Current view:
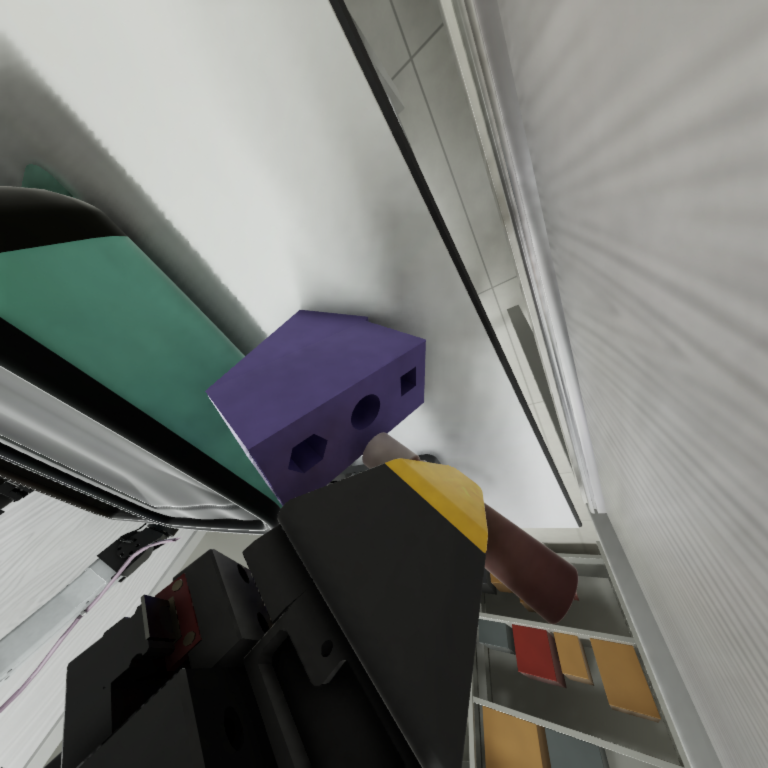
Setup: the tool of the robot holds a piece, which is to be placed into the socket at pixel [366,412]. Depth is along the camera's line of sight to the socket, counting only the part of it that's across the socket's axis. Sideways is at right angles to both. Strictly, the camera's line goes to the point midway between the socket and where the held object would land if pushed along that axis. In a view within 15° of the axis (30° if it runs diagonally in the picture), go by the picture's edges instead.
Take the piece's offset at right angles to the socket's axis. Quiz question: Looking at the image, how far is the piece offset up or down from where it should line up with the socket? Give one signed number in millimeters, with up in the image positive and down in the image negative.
-12.5 mm

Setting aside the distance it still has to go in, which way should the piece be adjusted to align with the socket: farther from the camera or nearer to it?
Nearer

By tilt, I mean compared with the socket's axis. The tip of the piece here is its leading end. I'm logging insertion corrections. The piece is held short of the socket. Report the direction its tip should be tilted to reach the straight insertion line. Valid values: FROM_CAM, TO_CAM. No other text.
FROM_CAM
